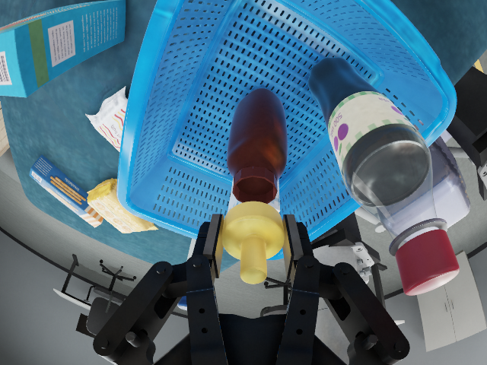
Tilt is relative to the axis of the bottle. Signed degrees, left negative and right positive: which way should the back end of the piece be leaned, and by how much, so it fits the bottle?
-3°
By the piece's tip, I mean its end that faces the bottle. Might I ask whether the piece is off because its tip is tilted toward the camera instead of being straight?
No
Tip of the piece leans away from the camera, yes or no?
Yes
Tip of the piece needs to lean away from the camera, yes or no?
No
